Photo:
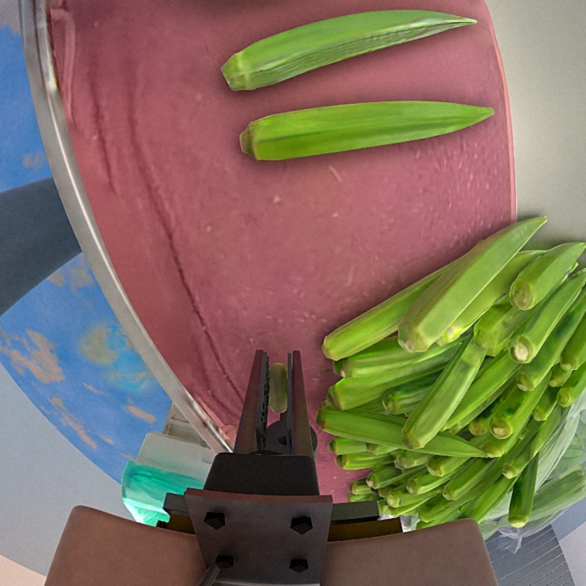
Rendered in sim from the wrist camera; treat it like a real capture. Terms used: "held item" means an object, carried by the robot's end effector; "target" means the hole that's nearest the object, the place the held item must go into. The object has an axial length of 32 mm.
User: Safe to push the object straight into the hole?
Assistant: Not yet. Tilt the object's back end 13 degrees toward the viewer, pivoting on its leading end. Move the object 4.5 mm to the right and 7.7 mm toward the viewer. Then guide it straight in.
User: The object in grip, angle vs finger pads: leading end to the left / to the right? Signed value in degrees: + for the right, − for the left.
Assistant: 4
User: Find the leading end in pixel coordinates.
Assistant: [279, 410]
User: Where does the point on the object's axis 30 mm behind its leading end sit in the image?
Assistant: [275, 367]
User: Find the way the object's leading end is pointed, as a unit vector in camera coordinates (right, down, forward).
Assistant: [0.04, 0.96, 0.28]
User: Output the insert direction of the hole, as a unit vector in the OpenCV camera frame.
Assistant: [0.03, 0.88, 0.48]
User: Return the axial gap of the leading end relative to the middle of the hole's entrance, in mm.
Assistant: 23.0 mm
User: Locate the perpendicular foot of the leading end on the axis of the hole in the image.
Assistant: [287, 419]
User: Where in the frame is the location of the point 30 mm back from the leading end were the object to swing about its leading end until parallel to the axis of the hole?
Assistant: [275, 375]
